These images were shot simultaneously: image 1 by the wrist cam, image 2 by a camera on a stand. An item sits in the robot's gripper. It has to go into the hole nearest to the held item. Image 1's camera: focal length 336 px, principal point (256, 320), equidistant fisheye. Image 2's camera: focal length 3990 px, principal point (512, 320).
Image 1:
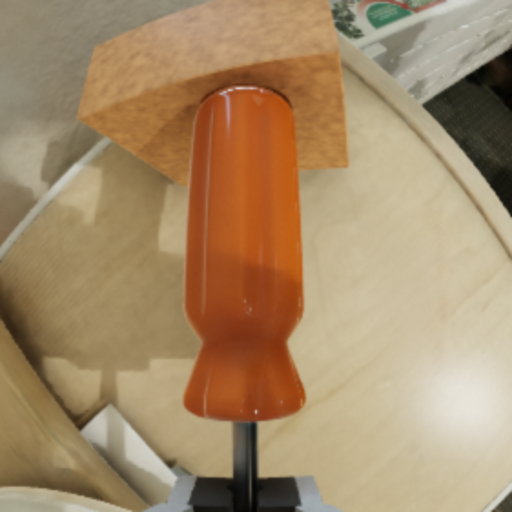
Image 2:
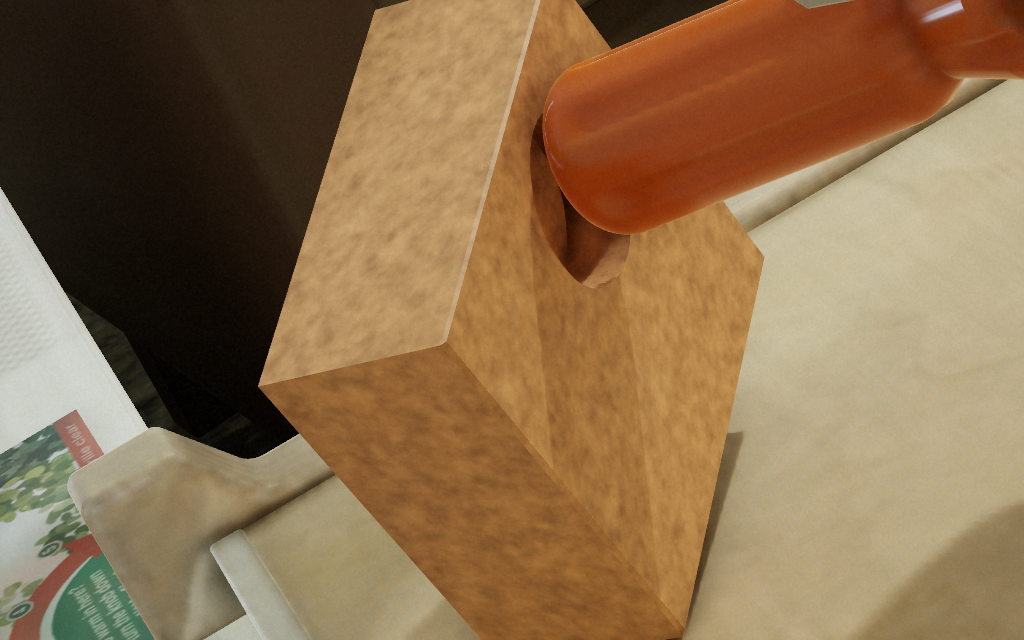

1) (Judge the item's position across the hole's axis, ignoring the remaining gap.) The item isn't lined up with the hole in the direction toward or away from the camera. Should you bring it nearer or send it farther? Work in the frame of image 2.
Farther
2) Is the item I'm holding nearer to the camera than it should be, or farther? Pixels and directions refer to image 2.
It's nearer than it should be.
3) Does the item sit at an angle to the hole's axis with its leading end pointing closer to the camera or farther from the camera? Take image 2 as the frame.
Farther
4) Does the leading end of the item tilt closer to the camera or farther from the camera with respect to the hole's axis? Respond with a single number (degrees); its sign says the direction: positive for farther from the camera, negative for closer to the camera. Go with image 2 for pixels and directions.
+4
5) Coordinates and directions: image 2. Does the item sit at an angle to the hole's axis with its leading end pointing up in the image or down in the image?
Down
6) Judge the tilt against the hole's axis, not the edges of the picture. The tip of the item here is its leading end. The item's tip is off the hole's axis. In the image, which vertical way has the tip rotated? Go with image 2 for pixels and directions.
Down
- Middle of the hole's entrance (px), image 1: (244, 112)
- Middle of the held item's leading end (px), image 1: (244, 112)
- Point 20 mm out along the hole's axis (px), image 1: (244, 163)
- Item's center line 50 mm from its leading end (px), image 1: (243, 262)
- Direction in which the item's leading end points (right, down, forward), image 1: [-0.01, -0.99, 0.11]
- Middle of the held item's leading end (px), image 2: (586, 157)
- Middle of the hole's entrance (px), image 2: (581, 194)
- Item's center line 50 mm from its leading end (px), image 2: (831, 58)
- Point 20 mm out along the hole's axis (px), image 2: (683, 169)
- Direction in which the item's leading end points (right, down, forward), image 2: [-0.77, 0.30, 0.56]
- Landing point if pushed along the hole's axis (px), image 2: (565, 162)
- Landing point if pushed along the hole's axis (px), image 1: (244, 101)
